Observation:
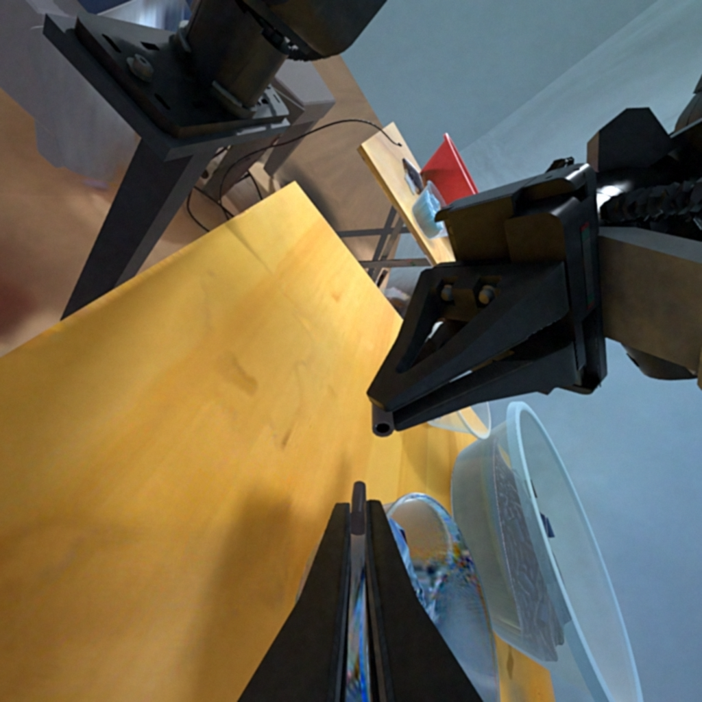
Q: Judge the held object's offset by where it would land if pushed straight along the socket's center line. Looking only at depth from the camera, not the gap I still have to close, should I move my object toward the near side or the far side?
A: Toward the near side.

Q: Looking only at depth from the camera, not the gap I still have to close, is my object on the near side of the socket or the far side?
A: It's on the far side.

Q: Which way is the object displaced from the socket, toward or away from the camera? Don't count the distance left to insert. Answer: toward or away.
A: away

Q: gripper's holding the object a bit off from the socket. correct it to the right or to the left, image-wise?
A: to the right

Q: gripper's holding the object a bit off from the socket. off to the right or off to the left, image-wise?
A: to the left

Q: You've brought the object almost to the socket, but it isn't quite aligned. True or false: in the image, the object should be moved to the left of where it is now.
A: False

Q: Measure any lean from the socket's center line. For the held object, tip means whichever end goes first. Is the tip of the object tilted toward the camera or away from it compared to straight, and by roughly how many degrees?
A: Away from the camera, 5°

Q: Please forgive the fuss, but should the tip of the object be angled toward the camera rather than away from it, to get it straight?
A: Yes
